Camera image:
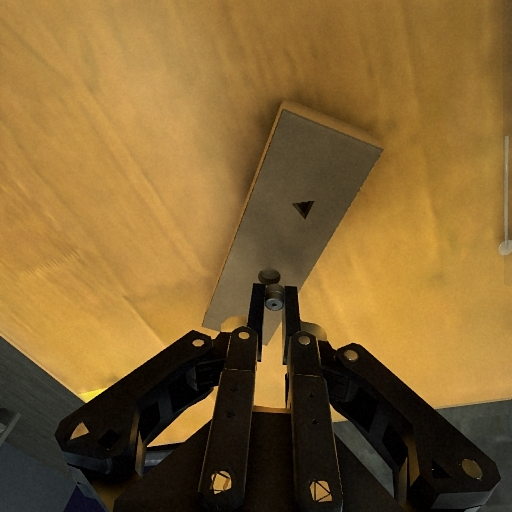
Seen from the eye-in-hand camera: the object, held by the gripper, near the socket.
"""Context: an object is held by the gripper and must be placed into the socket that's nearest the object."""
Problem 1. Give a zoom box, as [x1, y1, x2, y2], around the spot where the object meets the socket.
[240, 220, 340, 320]
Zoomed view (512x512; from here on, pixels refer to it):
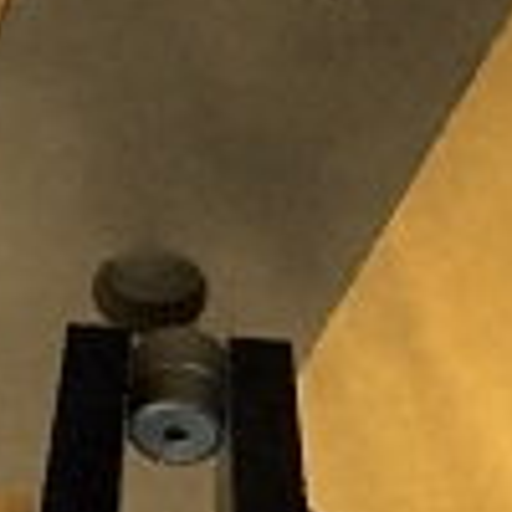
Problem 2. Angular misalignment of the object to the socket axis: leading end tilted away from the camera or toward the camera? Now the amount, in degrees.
toward, 5°
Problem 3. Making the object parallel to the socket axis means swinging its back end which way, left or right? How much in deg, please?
0°
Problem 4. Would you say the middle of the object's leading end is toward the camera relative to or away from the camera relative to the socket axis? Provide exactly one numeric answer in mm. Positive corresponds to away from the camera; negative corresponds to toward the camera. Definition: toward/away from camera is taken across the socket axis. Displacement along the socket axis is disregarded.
-6.4
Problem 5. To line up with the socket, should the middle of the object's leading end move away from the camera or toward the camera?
away
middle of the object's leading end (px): [180, 358]
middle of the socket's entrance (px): [149, 293]
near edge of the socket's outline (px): [152, 247]
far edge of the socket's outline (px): [147, 337]
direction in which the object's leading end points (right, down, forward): [0.09, -0.66, 0.75]
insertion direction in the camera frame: [0.08, -0.58, 0.81]
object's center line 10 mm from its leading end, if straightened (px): [176, 423]
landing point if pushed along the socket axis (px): [185, 253]
